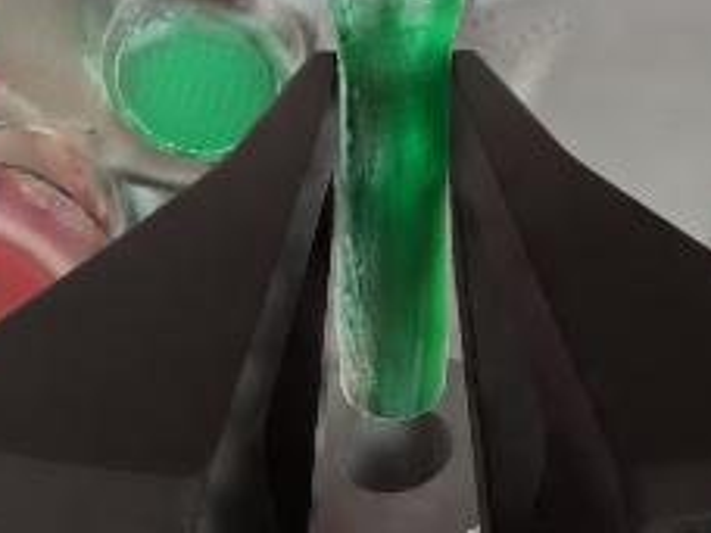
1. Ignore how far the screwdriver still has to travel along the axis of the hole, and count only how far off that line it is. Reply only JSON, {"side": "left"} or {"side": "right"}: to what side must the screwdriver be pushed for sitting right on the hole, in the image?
{"side": "left"}
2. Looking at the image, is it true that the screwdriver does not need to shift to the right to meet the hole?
Yes
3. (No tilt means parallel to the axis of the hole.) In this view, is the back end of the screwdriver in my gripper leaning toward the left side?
No
